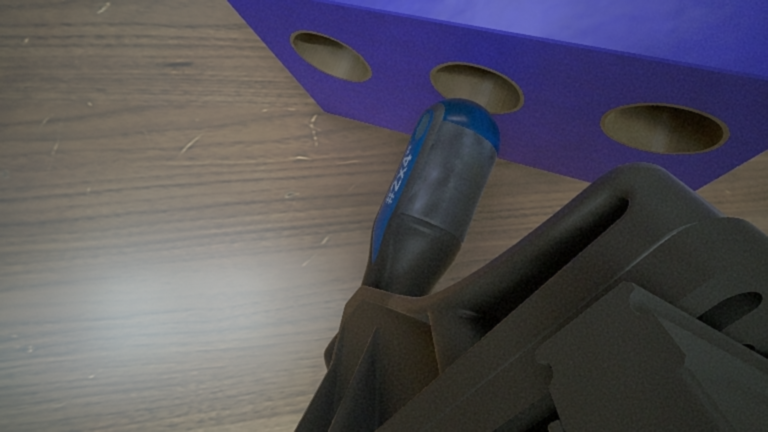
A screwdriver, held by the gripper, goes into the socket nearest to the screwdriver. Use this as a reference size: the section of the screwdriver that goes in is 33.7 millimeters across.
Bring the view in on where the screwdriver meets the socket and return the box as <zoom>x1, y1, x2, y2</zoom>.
<zoom>260, 0, 640, 380</zoom>
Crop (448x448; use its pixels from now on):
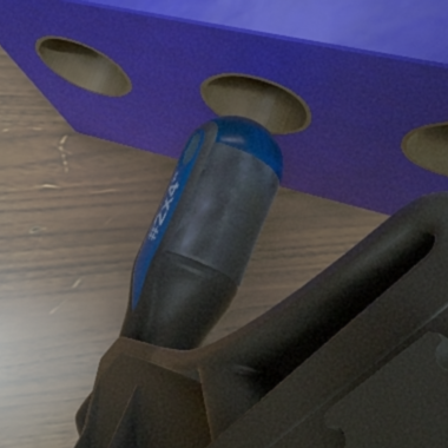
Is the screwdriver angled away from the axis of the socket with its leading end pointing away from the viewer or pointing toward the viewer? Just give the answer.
Away
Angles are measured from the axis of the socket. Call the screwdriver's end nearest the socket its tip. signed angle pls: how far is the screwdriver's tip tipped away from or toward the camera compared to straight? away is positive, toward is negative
+3°
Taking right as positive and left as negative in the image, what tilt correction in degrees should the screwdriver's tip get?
-2°
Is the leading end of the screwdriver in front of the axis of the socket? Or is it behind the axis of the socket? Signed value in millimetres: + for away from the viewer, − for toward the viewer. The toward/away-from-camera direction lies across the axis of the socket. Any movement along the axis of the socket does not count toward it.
1.9
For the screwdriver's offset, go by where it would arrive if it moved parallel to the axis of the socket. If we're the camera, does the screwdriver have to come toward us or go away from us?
toward us
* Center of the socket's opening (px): (254, 106)
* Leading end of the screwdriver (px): (247, 126)
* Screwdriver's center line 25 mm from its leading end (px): (220, 192)
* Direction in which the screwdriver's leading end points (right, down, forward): [0.39, -0.91, 0.16]
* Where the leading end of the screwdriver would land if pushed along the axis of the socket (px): (254, 109)
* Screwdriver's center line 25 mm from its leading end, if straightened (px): (222, 195)
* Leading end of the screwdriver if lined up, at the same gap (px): (247, 124)
